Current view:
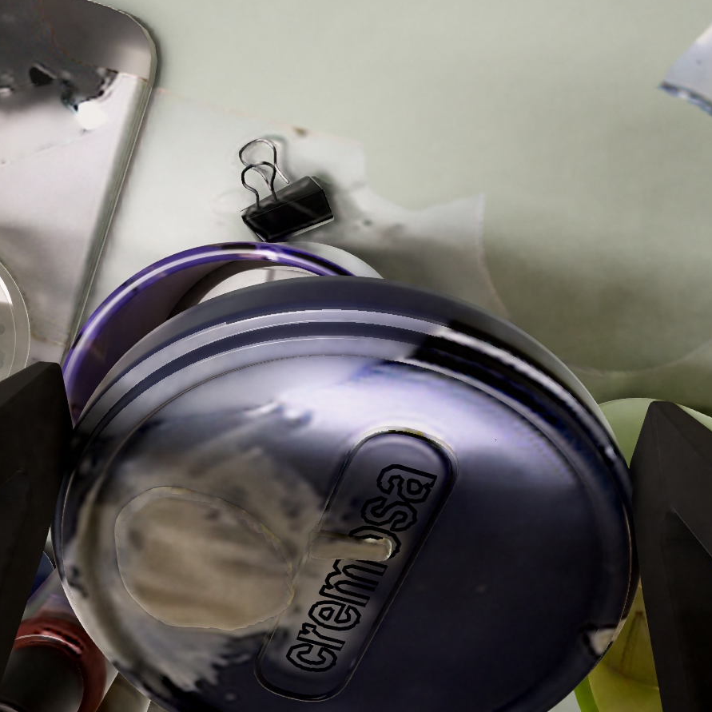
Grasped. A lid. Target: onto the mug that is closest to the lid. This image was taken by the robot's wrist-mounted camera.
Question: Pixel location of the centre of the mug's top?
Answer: (246, 438)

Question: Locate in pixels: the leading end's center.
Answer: (348, 530)

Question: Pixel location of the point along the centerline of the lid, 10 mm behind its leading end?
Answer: (345, 577)

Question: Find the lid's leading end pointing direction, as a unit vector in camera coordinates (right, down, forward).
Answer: [0.01, -0.45, 0.89]

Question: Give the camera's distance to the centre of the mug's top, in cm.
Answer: 19.2 cm

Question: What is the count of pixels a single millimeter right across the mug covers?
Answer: 4.6

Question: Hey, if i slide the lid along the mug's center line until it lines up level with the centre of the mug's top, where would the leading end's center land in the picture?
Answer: (356, 445)

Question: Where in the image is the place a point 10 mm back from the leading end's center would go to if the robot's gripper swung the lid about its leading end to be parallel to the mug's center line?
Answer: (346, 554)

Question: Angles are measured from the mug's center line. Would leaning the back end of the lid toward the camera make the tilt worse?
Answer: No

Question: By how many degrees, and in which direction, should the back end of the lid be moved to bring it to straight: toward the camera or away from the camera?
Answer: 20.9°, toward the camera

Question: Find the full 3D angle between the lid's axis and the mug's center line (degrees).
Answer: 21.8 degrees
